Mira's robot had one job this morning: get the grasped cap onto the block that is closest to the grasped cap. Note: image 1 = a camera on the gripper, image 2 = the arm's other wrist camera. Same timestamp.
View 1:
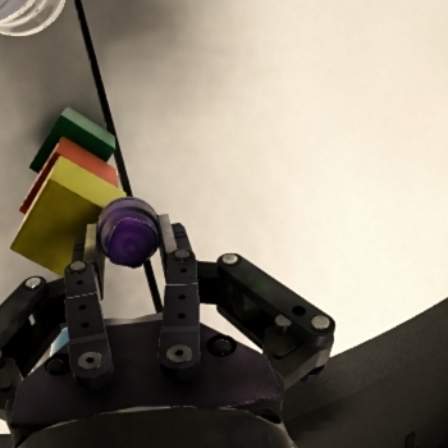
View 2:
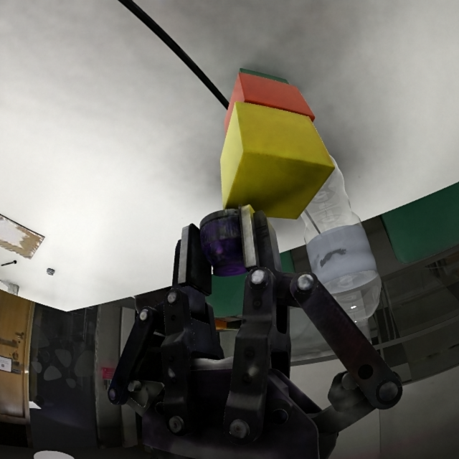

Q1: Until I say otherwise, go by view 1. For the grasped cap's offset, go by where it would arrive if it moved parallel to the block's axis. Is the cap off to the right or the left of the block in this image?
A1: The right
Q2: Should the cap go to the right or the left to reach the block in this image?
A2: The left
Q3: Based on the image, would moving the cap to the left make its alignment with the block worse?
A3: No
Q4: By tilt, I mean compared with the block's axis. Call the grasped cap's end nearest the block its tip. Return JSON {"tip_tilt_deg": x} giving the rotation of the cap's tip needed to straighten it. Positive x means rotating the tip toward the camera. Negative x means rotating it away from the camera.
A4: {"tip_tilt_deg": 4.4}
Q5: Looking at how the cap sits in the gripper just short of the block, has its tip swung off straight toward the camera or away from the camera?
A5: Its tip has swung 4.4° away from the camera.
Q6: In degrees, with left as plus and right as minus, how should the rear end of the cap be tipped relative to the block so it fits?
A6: -1.8°
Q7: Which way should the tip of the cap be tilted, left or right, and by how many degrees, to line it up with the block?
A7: Left, 1.8 degrees
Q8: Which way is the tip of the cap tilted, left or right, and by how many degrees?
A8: Right, 1.8 degrees
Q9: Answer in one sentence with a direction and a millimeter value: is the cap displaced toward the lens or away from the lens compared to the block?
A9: It is displaced 11.8 mm toward the lens.
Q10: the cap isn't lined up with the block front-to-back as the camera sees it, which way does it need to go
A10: back, away from the camera
